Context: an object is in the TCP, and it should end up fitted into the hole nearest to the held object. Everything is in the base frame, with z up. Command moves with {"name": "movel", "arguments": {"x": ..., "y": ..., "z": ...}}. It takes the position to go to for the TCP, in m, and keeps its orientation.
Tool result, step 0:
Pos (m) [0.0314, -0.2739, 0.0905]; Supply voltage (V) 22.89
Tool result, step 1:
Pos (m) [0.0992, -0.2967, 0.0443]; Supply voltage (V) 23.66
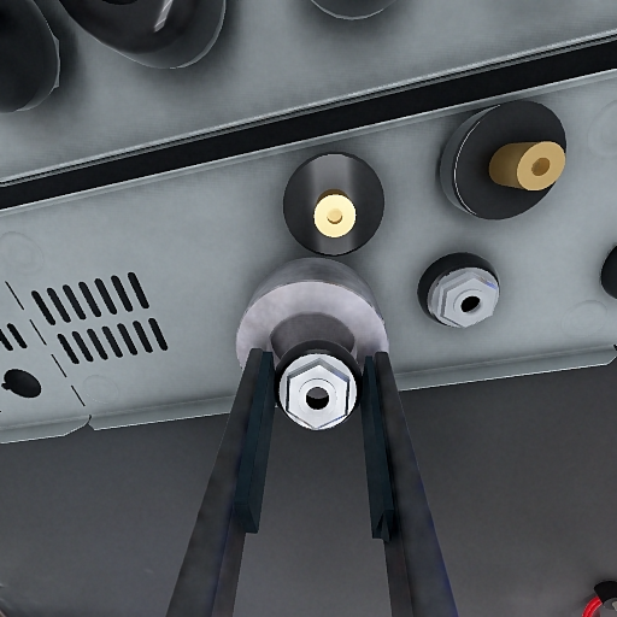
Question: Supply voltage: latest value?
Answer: 23.66 V
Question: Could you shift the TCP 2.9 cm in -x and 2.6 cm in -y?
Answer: {"name": "movel", "arguments": {"x": 0.0702, "y": -0.3227, "z": 0.0443}}
